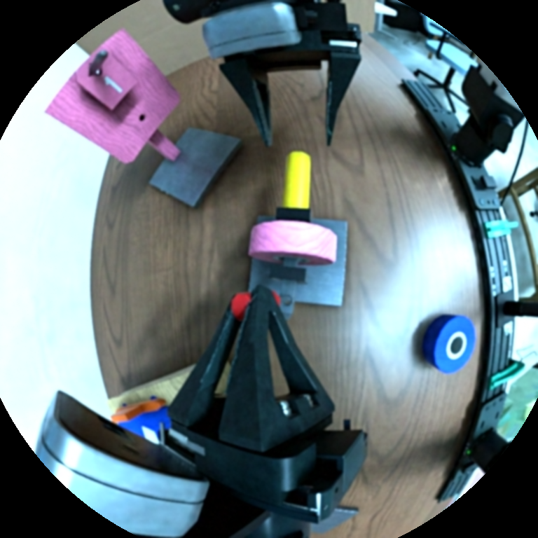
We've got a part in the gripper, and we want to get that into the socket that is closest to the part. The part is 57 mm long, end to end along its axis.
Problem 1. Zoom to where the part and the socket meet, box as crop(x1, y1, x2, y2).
crop(240, 250, 340, 350)
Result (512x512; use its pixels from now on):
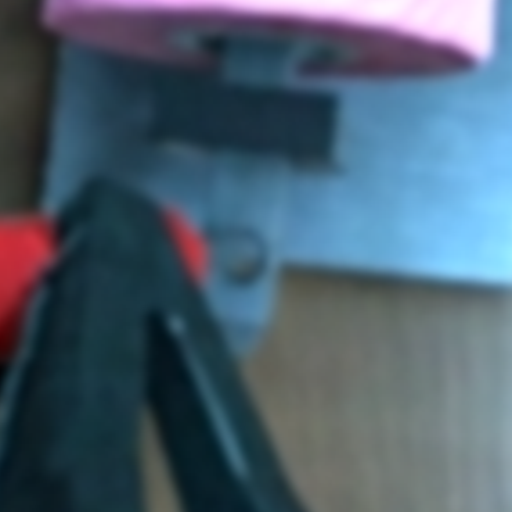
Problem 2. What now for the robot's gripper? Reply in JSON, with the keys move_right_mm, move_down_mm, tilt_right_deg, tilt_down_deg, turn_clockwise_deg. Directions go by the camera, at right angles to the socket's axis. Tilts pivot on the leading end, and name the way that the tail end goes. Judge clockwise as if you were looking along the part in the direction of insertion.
{"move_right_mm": -2.7, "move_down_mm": 2.2, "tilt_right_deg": 20, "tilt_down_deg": -4, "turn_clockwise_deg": 0}
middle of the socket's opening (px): (237, 256)
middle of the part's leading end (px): (251, 243)
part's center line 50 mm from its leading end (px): (43, 286)
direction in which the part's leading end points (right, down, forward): [0.53, 0.02, 0.85]
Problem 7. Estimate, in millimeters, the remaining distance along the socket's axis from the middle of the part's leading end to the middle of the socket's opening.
Hard to tell from nearly end-on: roughly 0 to 13 mm. A look from the side would help.
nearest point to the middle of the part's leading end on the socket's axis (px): (233, 258)
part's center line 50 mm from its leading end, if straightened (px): (193, 260)
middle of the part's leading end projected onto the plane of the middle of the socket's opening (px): (254, 242)
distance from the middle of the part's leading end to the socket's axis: 3.5 mm
